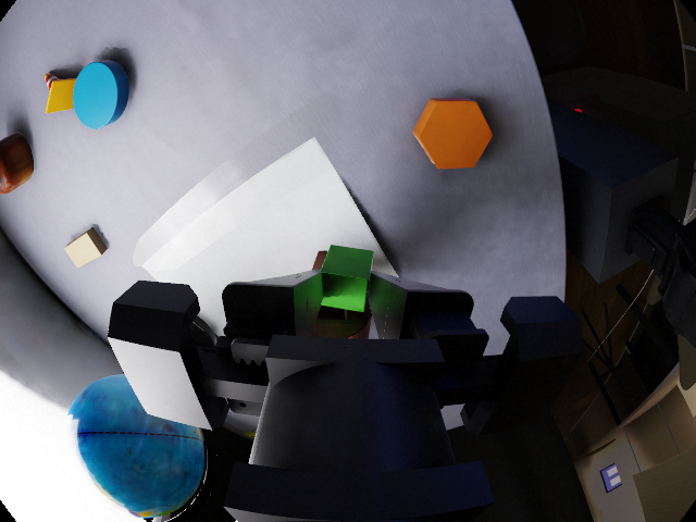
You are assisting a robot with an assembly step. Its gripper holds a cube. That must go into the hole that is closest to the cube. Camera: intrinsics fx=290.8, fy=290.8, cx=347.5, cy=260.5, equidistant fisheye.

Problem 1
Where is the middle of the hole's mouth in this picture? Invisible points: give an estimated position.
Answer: (323, 302)
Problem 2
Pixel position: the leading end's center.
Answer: (346, 293)
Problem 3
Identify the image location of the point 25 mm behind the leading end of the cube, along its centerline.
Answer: (348, 263)
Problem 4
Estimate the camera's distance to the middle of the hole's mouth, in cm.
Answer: 18.5 cm
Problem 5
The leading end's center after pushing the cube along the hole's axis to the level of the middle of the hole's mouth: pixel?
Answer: (345, 299)
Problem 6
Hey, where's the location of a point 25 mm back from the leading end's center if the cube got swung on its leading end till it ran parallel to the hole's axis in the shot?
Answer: (348, 262)
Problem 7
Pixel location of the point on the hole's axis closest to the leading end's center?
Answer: (323, 296)
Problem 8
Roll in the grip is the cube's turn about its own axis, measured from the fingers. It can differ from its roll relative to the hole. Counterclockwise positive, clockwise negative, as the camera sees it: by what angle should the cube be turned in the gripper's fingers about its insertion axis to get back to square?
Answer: 10°
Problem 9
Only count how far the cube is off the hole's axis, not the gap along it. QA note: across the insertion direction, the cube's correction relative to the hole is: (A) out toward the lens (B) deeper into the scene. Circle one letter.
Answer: A
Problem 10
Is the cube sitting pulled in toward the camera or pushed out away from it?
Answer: Pushed out away from the camera, 3 mm.
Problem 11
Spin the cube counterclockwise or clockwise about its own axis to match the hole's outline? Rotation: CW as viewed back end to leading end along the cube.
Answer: counterclockwise
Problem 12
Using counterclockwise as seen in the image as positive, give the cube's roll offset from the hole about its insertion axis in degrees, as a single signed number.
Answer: -11
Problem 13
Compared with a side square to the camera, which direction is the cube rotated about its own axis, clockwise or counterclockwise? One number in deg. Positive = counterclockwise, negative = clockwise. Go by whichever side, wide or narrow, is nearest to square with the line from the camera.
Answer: -8
